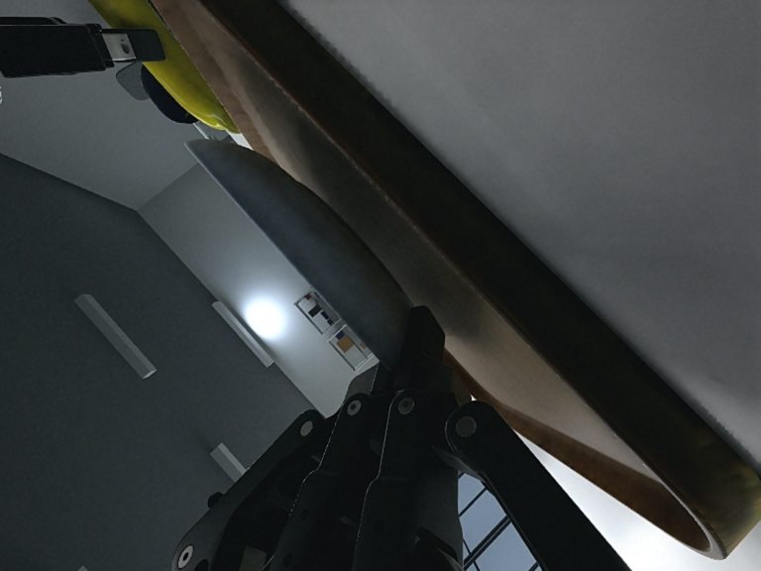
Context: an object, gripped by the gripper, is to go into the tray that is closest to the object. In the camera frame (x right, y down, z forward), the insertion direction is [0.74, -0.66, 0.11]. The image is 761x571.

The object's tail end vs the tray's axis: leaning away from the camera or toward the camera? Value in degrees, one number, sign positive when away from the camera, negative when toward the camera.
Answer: -1.7
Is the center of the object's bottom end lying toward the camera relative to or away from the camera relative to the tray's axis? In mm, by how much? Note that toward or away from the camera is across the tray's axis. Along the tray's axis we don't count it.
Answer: Can't tell exactly from this view: probably between 11.0 mm toward and 8.0 mm away. A closer look or another angle would help.
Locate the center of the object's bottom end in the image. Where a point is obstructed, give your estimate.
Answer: (356, 259)
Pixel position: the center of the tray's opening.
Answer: (362, 253)
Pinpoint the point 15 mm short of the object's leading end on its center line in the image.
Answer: (337, 275)
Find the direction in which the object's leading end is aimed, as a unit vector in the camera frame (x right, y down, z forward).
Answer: [0.73, -0.67, 0.14]
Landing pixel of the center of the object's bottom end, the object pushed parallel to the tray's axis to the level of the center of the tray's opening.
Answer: (362, 253)
